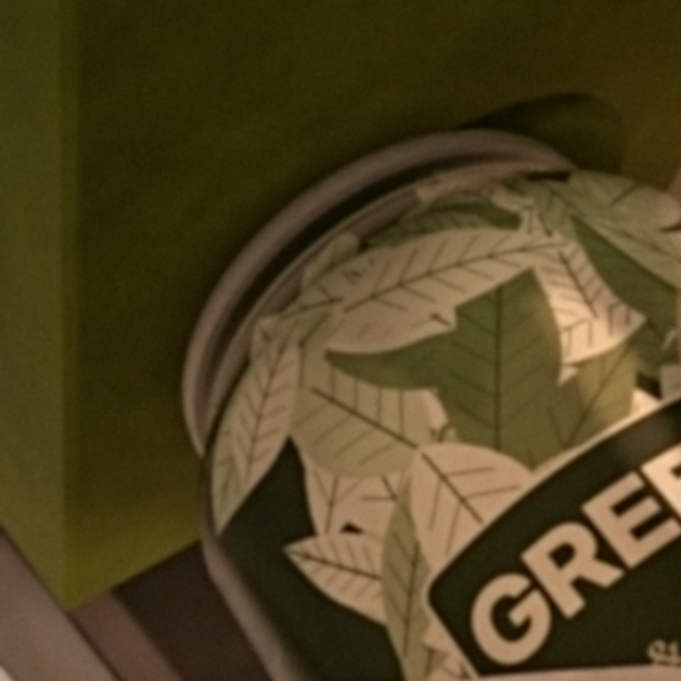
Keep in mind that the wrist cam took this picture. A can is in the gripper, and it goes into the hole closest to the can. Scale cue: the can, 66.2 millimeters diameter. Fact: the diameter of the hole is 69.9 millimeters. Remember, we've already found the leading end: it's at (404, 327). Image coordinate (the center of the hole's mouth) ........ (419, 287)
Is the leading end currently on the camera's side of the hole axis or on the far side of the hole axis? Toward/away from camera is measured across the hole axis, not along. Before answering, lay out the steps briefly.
Leading end at (404, 327), hole at (419, 287)
Gap along the axis ≈ 10.4 mm
Pushed straight in, it lands at (352, 261)
Its miss has a component of 61.8 px towards the camera
Scale that way ≈ 3.02 px/mm
Offset = 61.8 / 3.02 = 20.5 mm
=> Camera's side
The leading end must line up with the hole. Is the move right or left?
Right
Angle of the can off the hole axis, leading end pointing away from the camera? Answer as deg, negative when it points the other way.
19
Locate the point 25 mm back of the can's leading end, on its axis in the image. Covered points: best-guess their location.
(517, 471)
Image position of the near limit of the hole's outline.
(350, 194)
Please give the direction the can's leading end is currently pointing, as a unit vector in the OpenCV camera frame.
[-0.57, -0.68, 0.47]
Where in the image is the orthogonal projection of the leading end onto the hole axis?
(466, 347)
